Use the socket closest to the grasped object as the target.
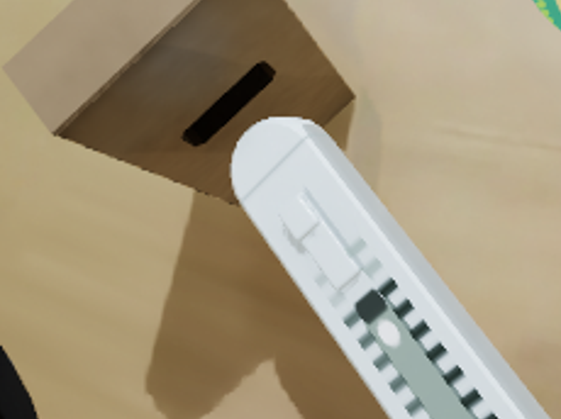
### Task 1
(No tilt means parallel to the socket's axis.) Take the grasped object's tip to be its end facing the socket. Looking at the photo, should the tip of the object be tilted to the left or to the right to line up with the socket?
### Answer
To the left.
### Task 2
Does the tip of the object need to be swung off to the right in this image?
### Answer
No.
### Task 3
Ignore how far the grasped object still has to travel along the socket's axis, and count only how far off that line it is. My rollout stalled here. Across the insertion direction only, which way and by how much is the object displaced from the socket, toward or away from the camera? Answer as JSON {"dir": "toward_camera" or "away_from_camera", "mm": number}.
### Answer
{"dir": "toward_camera", "mm": 4.9}
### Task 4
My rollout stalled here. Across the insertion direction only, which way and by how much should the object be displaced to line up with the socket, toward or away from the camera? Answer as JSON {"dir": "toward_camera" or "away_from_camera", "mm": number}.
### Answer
{"dir": "away_from_camera", "mm": 4.9}
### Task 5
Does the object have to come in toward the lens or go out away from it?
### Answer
out
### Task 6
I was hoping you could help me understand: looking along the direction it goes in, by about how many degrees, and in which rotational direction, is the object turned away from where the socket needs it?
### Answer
18° counterclockwise
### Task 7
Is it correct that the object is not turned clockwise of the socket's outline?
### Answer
Yes
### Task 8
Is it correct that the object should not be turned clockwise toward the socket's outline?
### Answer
No
